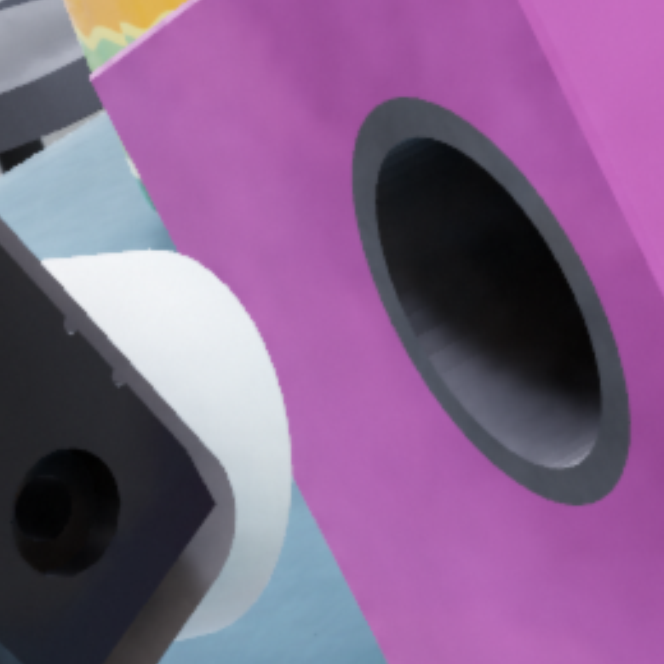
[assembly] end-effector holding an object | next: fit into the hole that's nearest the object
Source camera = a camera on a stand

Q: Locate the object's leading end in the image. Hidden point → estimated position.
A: (170, 442)
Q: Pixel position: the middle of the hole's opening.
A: (484, 305)
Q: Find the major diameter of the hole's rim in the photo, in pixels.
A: 367 px
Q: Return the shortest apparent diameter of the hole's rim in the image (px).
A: 160 px
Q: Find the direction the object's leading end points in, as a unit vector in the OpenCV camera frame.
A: [0.70, -0.08, 0.71]
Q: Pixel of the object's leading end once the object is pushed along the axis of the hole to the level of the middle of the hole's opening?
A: (481, 274)
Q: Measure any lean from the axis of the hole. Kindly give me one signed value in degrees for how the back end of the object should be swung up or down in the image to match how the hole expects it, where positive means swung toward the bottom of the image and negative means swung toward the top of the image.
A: +15.5°
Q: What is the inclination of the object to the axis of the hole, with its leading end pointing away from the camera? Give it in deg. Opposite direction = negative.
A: 19.2
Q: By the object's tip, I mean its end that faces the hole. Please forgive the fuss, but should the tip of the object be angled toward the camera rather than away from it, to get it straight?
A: Yes
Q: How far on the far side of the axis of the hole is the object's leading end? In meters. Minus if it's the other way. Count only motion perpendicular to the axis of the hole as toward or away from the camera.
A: -0.0020
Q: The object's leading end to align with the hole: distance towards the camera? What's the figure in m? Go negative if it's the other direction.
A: -0.0020
